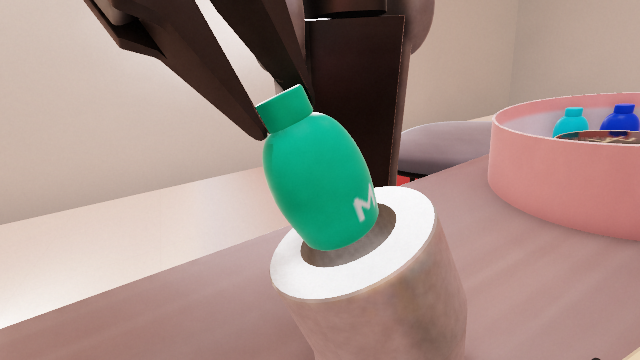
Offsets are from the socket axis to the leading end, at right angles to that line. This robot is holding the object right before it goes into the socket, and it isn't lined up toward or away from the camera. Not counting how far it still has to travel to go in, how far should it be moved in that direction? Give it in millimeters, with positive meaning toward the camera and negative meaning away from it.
+3.4 mm
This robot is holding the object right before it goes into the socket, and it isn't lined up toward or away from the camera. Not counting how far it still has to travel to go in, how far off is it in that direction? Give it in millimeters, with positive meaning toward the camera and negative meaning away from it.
-3.4 mm
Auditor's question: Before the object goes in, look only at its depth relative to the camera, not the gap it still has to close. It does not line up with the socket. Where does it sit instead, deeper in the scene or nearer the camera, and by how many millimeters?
Deeper in the scene, 3.4 mm
